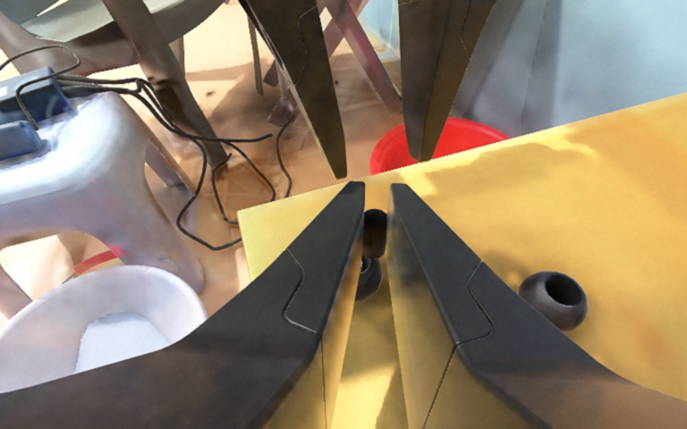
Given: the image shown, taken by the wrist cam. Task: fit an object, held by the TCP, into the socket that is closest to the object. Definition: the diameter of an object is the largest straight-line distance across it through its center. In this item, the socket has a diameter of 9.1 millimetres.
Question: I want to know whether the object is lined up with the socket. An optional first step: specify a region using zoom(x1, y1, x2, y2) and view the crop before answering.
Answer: zoom(310, 190, 420, 300)
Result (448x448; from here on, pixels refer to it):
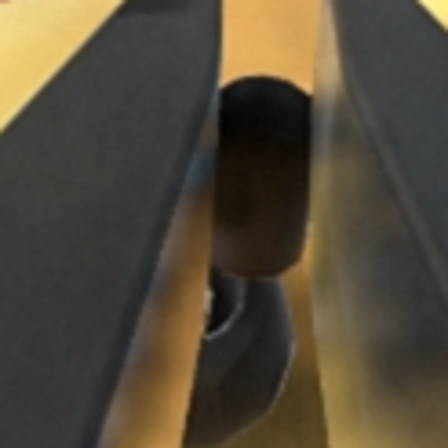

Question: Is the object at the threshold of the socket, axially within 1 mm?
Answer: No

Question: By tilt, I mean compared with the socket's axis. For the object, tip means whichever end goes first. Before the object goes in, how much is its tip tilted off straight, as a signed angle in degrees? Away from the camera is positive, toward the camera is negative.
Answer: -11°

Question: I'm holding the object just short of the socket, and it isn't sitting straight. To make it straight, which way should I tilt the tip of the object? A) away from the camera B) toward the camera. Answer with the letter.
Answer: A

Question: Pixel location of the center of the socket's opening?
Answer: [178, 284]

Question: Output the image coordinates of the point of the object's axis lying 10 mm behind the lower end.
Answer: [260, 138]

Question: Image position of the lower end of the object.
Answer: [251, 243]

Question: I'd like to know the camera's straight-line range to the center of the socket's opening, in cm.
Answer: 10.2 cm

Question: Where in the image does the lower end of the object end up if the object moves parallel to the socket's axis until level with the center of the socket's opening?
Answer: [248, 271]

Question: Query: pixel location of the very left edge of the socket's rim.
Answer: [115, 280]

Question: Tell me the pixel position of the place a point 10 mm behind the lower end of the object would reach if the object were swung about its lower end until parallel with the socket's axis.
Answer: [259, 159]

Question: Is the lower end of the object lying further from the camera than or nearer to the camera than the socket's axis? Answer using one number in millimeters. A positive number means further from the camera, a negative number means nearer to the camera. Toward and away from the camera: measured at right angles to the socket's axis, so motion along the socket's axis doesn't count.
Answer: 1

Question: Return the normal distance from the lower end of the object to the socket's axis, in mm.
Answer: 5
